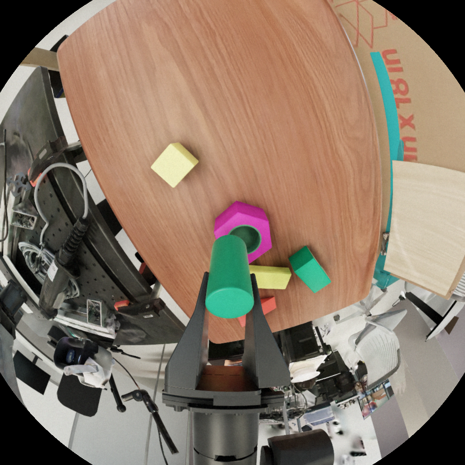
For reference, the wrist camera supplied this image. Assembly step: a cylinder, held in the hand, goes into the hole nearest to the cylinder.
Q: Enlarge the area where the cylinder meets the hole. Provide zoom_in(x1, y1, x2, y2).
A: zoom_in(160, 200, 290, 330)
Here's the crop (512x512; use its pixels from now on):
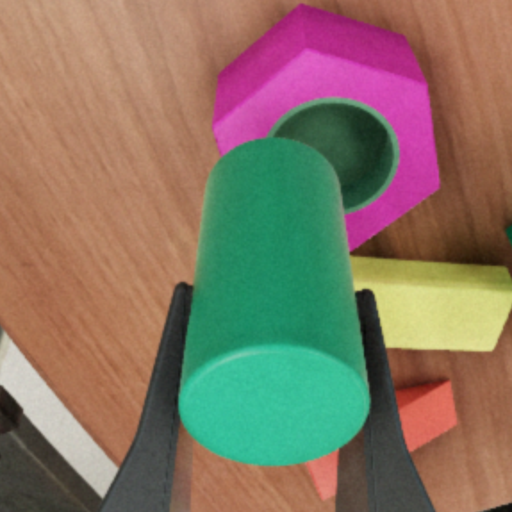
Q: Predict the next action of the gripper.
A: Shift the cylinder 14 mm to the right and 7 mm away from the viewer. Then slide it straight in.
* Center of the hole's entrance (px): (330, 159)
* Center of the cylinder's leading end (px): (272, 195)
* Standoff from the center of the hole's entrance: 24 mm
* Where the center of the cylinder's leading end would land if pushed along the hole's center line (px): (271, 141)
